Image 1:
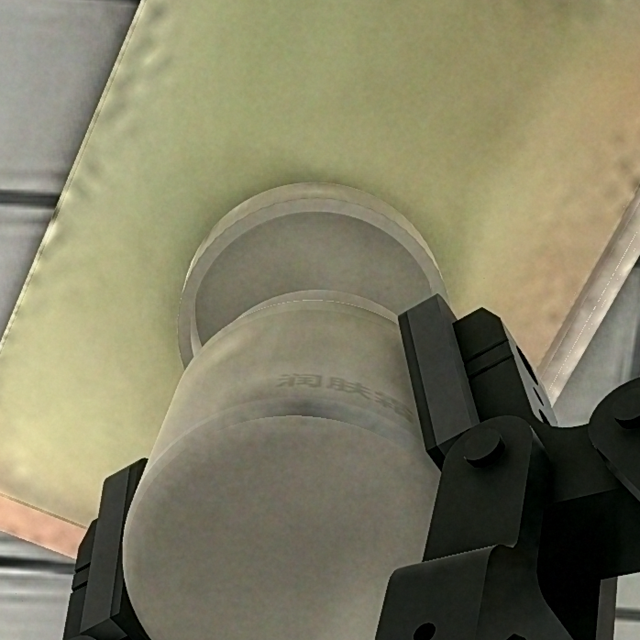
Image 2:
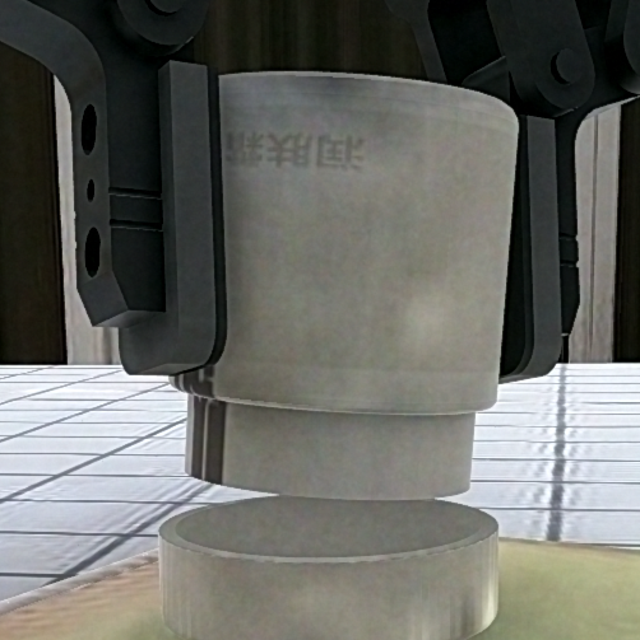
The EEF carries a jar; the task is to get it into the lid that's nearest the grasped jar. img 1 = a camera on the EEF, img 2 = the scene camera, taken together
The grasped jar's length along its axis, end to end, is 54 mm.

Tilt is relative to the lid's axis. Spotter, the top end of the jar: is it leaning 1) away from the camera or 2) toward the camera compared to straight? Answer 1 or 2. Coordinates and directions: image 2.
1

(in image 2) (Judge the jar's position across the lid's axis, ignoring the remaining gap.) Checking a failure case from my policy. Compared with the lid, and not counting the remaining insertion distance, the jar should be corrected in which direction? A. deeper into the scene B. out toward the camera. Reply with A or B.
B

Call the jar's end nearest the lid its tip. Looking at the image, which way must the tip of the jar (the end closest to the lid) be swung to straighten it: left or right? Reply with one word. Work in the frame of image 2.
right

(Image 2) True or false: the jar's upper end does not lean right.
false

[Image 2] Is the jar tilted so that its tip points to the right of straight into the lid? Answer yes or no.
no
